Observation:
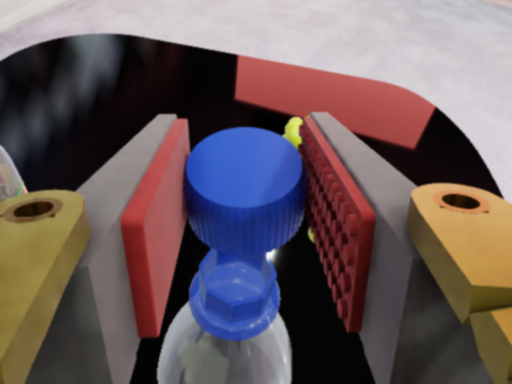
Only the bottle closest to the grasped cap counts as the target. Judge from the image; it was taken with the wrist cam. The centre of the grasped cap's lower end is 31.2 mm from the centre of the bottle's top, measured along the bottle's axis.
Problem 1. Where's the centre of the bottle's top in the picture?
[238, 269]
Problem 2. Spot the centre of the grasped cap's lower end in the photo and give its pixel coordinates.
[245, 207]
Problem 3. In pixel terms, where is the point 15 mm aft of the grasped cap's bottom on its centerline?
[244, 166]
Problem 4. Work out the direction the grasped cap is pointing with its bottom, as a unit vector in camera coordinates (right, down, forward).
[0.00, 0.68, 0.74]
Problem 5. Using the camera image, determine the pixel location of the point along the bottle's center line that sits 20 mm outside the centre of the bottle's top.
[242, 232]
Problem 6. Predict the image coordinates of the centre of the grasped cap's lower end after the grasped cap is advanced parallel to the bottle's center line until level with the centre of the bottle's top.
[237, 270]
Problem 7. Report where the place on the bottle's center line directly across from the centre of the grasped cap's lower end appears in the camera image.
[246, 207]
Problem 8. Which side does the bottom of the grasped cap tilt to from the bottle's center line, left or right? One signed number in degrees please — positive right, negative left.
6
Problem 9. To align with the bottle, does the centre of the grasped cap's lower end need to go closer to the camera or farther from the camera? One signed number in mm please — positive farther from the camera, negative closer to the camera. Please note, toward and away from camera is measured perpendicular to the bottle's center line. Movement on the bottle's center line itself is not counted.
0
